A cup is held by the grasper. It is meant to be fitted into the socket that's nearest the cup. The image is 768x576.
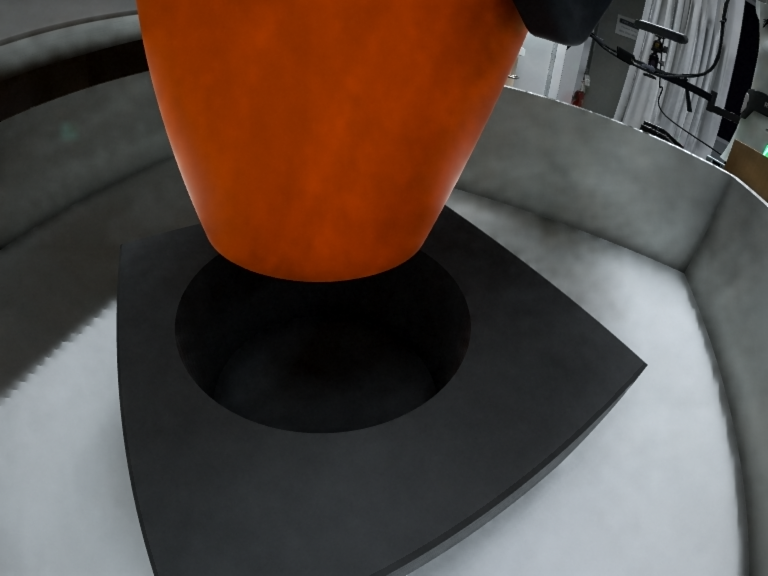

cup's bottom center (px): (316, 215)
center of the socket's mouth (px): (322, 298)
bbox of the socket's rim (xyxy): [175, 224, 470, 433]
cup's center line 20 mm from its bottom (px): (321, 131)
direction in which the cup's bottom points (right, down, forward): [-0.14, 0.77, 0.62]
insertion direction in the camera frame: [-0.10, 0.78, 0.62]

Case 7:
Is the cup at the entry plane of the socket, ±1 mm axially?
no
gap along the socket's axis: 19 mm
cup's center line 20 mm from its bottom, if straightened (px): (317, 131)
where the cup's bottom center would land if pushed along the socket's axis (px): (316, 279)

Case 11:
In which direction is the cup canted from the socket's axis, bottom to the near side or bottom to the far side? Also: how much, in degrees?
1° to the far side

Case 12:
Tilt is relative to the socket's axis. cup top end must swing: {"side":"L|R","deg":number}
{"side":"L","deg":2}

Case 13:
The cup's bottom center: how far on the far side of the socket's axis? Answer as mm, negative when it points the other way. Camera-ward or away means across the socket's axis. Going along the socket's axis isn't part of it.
7

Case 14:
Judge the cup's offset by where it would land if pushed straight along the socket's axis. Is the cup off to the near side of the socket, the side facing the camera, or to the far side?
far
